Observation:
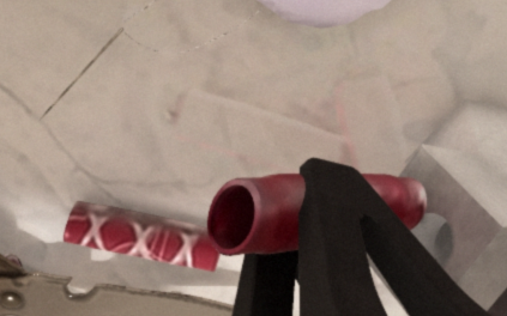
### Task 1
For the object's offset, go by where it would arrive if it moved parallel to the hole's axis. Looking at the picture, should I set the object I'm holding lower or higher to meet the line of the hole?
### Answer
lower
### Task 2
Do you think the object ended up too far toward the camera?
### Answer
No
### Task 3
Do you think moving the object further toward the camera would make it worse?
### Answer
No
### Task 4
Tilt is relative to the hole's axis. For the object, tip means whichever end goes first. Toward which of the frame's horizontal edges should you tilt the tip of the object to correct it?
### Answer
Toward the bottom edge
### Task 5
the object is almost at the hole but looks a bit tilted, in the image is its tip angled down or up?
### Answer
its tip is angled up.
